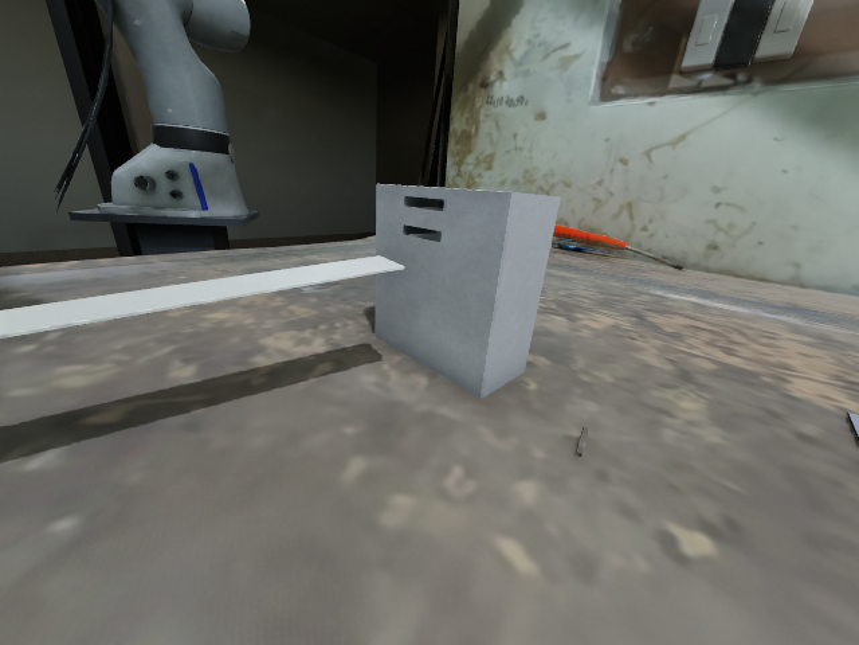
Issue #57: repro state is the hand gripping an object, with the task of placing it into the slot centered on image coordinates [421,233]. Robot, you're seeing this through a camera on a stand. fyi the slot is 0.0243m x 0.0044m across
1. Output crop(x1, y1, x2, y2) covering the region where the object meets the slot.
crop(210, 120, 530, 440)
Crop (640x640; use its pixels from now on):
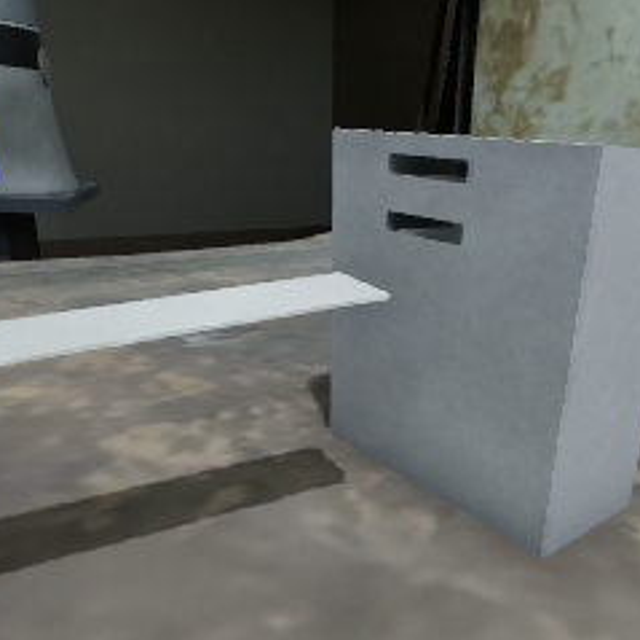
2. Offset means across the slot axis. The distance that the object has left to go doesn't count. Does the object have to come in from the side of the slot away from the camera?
No
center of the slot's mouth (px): (422, 227)
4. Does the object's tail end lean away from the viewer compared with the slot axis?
yes
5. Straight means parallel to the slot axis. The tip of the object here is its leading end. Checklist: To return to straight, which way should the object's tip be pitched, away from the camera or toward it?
The tip should be pitched 10.9° away from the camera.
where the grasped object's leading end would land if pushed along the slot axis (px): (438, 276)
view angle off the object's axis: 63.2°
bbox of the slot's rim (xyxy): [386, 210, 463, 245]
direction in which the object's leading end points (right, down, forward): [0.82, -0.24, 0.51]
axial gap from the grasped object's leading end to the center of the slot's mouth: 21.0 mm
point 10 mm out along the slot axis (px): (387, 228)
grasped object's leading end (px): (363, 284)
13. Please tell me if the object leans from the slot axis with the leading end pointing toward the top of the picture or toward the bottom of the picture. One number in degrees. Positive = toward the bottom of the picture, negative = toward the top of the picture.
-2.8
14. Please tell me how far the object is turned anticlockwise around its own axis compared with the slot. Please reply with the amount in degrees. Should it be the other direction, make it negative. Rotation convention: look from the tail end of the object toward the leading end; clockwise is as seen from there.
0.5
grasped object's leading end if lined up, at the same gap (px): (345, 230)
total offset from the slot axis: 11.4 mm
